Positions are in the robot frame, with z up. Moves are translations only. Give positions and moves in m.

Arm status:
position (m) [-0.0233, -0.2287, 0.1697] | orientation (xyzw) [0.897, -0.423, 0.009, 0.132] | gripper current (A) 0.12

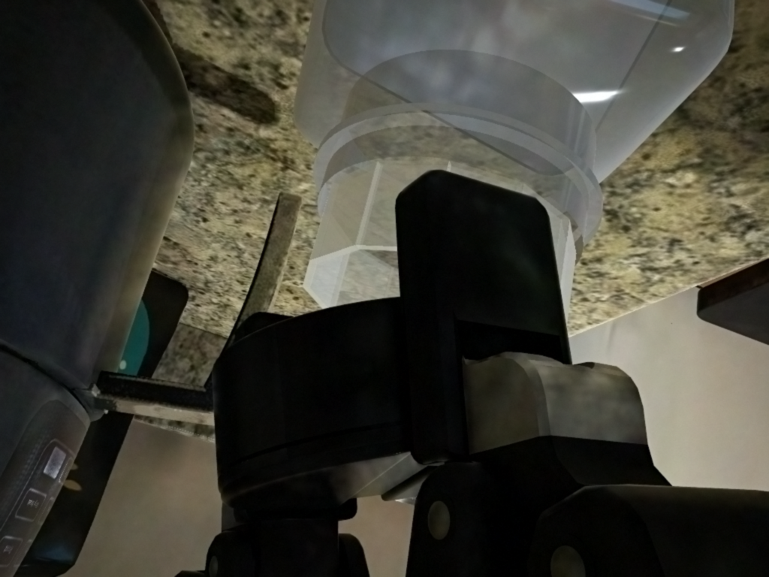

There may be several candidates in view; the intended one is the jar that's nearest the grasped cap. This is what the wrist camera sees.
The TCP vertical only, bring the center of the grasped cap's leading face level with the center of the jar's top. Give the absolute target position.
[-0.0233, -0.2287, 0.1573]
